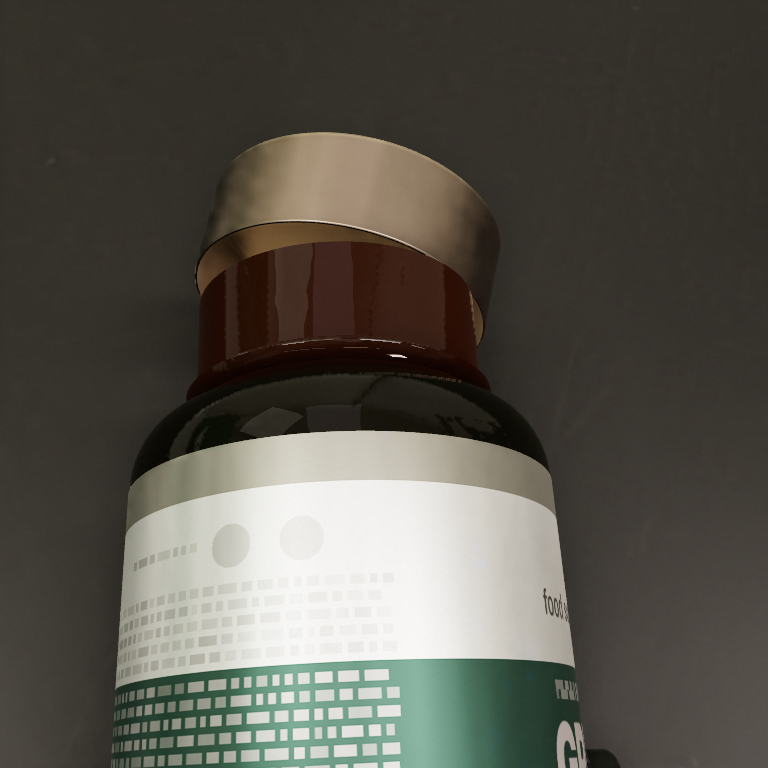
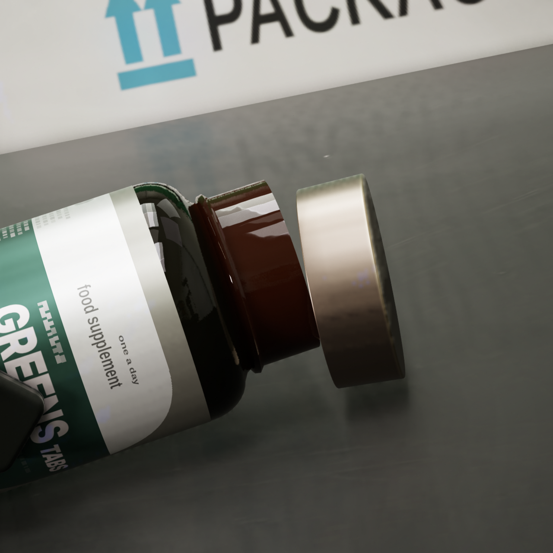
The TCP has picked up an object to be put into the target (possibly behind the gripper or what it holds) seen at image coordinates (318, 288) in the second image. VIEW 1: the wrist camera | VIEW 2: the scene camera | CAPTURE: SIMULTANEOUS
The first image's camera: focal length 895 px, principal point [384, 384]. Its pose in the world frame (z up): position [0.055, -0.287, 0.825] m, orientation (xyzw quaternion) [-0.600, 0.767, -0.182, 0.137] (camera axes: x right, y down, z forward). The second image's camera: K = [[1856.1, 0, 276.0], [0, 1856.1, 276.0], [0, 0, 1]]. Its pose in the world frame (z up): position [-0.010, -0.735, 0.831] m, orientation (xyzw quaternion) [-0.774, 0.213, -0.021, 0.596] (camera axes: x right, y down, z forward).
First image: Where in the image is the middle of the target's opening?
[339, 311]
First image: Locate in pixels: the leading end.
[337, 313]
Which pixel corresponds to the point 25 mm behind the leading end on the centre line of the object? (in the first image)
[341, 455]
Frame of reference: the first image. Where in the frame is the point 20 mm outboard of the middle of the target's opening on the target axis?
[316, 411]
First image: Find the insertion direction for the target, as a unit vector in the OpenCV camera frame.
[0.17, -0.88, 0.44]
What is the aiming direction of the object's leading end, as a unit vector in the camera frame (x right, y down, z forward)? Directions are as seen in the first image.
[-0.05, -0.92, 0.39]
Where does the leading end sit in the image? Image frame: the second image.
[290, 263]
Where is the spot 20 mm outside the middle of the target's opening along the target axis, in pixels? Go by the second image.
[243, 304]
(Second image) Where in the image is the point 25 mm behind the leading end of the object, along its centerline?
[198, 294]
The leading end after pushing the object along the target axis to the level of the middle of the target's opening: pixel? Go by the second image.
[311, 259]
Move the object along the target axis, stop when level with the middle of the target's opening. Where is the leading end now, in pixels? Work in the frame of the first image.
[343, 286]
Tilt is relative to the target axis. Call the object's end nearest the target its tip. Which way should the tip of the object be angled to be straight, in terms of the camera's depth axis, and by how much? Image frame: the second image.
Toward the camera, 11°
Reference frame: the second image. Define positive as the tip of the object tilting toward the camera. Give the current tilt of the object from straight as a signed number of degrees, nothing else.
-11
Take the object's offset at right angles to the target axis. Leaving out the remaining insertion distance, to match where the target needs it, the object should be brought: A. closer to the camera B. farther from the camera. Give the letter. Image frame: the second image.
B
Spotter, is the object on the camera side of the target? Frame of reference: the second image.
Yes
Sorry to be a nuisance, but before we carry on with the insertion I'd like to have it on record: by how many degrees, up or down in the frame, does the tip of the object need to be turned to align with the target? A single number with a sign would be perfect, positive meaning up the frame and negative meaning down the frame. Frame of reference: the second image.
-7°
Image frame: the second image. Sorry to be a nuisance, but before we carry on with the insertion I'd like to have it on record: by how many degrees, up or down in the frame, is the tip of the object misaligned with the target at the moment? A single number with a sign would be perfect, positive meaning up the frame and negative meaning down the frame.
+7°
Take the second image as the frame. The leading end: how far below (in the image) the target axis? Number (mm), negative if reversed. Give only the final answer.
-7.9
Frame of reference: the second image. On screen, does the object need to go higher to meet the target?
No
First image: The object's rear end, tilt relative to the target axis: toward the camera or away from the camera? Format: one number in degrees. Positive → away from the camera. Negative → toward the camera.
2
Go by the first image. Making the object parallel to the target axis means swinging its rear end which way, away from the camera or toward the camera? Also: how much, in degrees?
2 degrees toward
